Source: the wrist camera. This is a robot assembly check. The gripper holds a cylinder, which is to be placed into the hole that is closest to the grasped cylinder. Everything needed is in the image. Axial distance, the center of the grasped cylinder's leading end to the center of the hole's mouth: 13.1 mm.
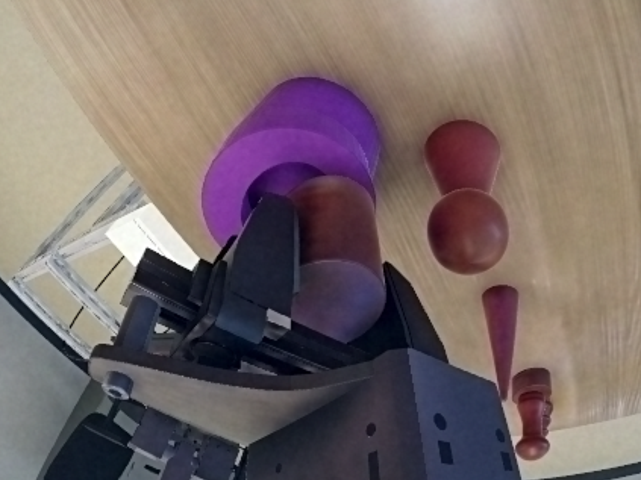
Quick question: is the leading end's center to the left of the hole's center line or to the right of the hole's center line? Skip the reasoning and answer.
right
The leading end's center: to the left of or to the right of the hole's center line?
right
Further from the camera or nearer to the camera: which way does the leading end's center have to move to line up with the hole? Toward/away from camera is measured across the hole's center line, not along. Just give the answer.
further
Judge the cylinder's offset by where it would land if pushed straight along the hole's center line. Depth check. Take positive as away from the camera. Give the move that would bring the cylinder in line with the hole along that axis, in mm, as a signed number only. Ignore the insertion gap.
+4
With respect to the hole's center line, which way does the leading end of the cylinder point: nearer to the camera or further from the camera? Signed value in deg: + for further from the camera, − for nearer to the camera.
-5.8
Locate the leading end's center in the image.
(321, 223)
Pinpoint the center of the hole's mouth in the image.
(287, 211)
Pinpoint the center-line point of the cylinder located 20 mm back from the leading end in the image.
(321, 263)
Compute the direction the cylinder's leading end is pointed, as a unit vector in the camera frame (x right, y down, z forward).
[-0.02, -0.60, 0.80]
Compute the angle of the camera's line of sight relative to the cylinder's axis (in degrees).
38.7
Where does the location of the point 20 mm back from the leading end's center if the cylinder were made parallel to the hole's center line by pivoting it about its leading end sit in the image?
(322, 258)
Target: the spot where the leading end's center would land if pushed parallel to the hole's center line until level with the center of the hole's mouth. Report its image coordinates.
(321, 204)
